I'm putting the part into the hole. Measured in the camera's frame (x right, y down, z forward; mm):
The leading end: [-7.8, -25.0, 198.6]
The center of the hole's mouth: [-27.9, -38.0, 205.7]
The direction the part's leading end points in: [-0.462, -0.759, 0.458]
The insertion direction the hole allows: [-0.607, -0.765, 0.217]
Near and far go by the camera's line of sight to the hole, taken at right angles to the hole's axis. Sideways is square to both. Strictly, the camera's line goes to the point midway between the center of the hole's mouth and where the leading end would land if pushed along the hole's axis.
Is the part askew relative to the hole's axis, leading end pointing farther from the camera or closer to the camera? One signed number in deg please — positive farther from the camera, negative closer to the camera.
+15

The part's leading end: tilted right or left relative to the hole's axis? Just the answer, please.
Right

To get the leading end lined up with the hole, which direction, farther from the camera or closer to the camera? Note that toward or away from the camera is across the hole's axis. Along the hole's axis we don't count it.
Farther

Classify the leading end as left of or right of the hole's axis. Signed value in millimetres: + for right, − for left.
+7.7
